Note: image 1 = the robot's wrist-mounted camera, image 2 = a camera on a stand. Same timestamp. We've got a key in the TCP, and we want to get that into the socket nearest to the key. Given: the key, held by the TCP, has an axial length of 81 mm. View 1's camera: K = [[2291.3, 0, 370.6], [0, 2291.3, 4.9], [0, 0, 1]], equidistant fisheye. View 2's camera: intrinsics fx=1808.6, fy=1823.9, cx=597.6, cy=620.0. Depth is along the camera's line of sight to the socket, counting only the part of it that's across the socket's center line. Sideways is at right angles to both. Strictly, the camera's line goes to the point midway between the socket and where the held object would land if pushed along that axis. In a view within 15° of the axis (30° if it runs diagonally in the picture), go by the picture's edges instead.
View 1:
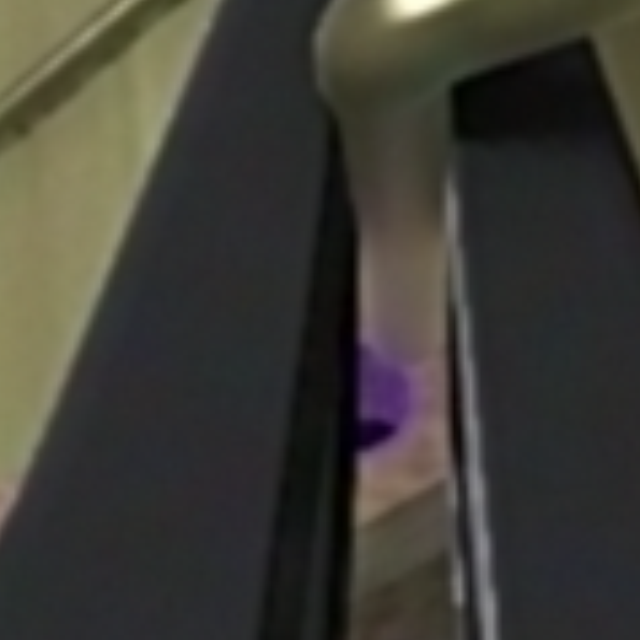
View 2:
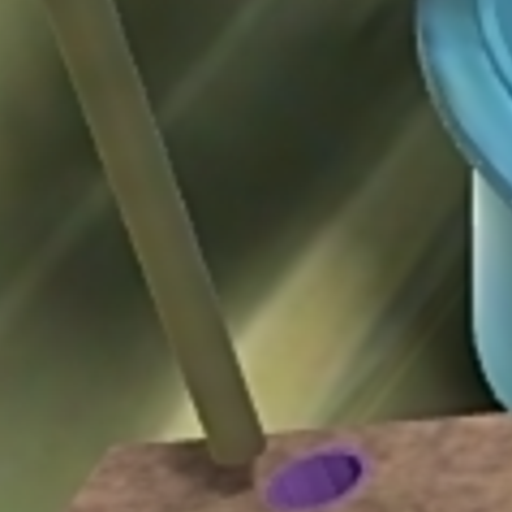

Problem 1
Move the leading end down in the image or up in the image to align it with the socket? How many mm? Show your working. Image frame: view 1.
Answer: Leading end at [408, 331], socket at [352, 398]
Gap along the axis ≈ 4.1 mm
Pushed straight in, it lands at [409, 344]
Its miss has a component of 53.9 px up in the image
Scale that way ≈ 15.53 px/mm
Offset = 53.9 / 15.53 = 3.5 mm
Answer: Down, 3.5 mm
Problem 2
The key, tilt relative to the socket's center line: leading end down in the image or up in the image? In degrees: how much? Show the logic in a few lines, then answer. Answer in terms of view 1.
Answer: Leading end at [408, 331]
50 mm back along its center line: [404, 162]
If it were straight, that would be at [388, 86]
The difference has a component of 75.3 px down in the image
At about 23.74 px/mm, that's 75.3 / 23.74 = 3.2 mm
Its back end leans asin(3.2 / 50) = 4° that way, so its leading end points up in the image
Answer: Up, 4 degrees
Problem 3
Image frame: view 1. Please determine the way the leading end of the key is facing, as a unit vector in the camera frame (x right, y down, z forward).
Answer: [0.02, 0.28, 0.96]
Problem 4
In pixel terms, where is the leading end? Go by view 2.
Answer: [240, 451]
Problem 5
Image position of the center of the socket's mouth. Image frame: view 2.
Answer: [318, 479]
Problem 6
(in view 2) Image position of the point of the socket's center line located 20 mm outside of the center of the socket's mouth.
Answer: [227, 258]
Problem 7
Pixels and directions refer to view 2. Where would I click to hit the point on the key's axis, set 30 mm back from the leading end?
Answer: [103, 81]
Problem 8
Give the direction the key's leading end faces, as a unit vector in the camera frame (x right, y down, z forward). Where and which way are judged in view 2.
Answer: [0.20, 0.79, 0.57]
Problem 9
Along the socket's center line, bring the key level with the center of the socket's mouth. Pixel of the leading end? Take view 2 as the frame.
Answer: [259, 492]
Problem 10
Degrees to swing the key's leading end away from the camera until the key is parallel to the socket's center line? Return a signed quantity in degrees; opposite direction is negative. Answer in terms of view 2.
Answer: 2
